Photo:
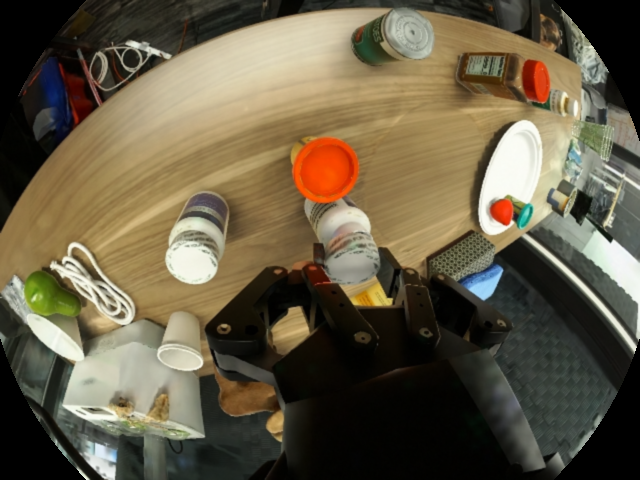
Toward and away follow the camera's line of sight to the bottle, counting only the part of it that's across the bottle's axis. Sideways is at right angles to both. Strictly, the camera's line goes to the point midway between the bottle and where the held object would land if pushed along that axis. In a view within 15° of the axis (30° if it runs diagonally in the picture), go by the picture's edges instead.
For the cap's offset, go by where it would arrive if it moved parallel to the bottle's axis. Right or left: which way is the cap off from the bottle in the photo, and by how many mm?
Left, 4.6 mm
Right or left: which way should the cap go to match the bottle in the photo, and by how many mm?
Right, 4.6 mm
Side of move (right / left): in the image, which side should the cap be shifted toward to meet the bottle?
Right
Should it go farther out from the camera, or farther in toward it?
Farther out from the camera, 6.2 mm.
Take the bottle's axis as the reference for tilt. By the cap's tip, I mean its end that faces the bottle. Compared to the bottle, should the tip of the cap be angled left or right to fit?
Left.
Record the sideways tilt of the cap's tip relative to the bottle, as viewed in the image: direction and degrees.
Right, 17°
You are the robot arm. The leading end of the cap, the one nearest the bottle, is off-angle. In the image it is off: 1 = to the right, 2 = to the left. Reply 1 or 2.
1
